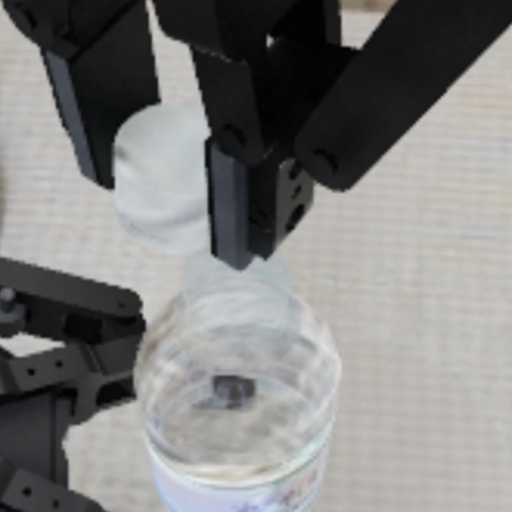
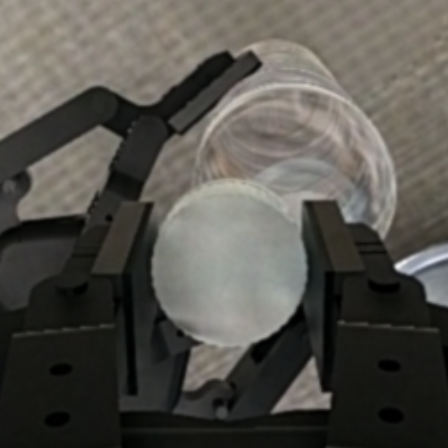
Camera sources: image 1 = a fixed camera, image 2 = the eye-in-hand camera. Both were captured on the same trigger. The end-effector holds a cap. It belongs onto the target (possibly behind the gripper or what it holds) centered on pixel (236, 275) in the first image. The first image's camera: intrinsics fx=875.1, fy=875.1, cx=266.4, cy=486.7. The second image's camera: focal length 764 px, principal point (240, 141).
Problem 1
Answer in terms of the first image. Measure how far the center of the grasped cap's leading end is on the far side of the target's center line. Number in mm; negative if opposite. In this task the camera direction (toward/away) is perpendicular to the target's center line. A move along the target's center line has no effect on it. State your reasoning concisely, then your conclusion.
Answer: The first image: leading end at (183, 205), target at (236, 275)
The second image: leading end at (229, 251), target at (304, 244)
Let g be the gap along the axis, d the offset away from the first image's camera, and s the offset to the right in the first image
s ≈ -11.4 mm
In the first image it looks 15.4 mm out along the axis: 0.61 g + 0.79 d + 0.04 s = 15.4
In the second image it looks -1.6 mm out along the axis: 0.35 g - 0.83 d - 0.43 s = -1.6
Solving: g = 10.3 mm, d = 12.2 mm
Answer: 12.2
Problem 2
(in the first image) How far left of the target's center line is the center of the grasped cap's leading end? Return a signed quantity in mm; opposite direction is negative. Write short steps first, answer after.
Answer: Leading end at (183, 205), target at (236, 275)
Gap along the axis ≈ 10.2 mm
Pushed straight on, it lands at (186, 235)
Its miss has a component of 48.7 px left
Scale that way ≈ 4.28 px/mm
Offset = 48.7 / 4.28 = 11.4 mm
Answer: 11.4
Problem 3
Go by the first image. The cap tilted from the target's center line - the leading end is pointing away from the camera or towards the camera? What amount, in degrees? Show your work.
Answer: If it were straight, the cap would be seen about 42° from end-on
It's seen about 47° from end-on
Its back end leans 47 - 42 = 5° away from the camera, so its leading end points towards the camera
Answer: Towards, 5°
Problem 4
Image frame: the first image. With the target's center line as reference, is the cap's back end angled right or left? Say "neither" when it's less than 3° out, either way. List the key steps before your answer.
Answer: Leading end at (183, 205)
10 mm back along its center line: (184, 169)
If it were straight, that would be at (180, 172)
The difference has a component of 3.9 px right
At about 4.66 px/mm, that's 3.9 / 4.66 = 0.8 mm
Its back end leans asin(0.8 / 10) = 5° that way, so its leading end points left
Answer: Right
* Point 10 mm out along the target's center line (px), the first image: (236, 247)
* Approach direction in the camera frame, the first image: [-0.03, 0.40, 0.92]
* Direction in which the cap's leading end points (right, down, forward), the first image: [-0.10, 0.49, 0.86]
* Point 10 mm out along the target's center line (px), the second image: (308, 260)
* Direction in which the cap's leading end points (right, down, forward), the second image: [0.01, -0.09, 1.00]
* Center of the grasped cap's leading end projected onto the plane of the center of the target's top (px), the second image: (230, 235)
